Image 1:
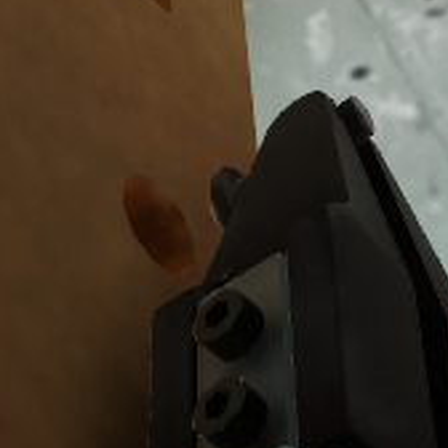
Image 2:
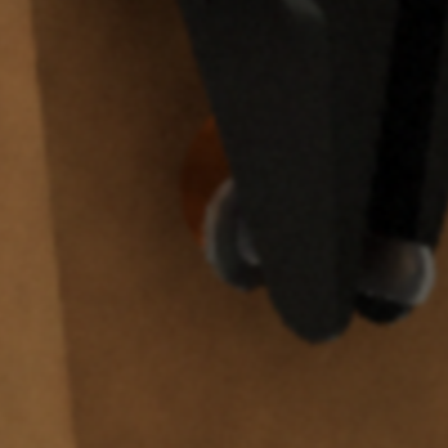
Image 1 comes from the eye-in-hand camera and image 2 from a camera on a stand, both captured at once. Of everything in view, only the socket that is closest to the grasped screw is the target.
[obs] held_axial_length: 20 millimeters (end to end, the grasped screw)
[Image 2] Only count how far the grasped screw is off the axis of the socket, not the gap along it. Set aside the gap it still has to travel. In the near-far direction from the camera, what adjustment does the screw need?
Move it farther from the camera.
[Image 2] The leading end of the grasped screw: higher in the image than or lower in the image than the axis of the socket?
Lower
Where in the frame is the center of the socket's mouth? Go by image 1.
(159, 224)
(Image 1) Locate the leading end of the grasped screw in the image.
(225, 216)
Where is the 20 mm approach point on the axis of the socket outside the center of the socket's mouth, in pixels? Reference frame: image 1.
(304, 128)
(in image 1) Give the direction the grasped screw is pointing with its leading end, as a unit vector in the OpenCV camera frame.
[-0.78, 0.53, 0.33]
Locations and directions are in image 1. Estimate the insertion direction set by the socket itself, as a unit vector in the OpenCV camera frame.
[-0.77, 0.54, 0.33]
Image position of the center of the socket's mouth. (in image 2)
(232, 181)
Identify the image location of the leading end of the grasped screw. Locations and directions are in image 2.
(231, 225)
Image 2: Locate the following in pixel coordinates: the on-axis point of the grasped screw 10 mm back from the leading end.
(318, 249)
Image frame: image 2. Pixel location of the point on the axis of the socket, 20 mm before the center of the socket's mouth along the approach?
(407, 228)
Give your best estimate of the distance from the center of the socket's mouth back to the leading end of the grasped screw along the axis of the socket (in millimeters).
5
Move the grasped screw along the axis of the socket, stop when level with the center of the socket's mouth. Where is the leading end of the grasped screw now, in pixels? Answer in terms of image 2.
(187, 213)
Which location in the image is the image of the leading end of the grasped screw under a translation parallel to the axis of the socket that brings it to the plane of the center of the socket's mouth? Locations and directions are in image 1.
(190, 239)
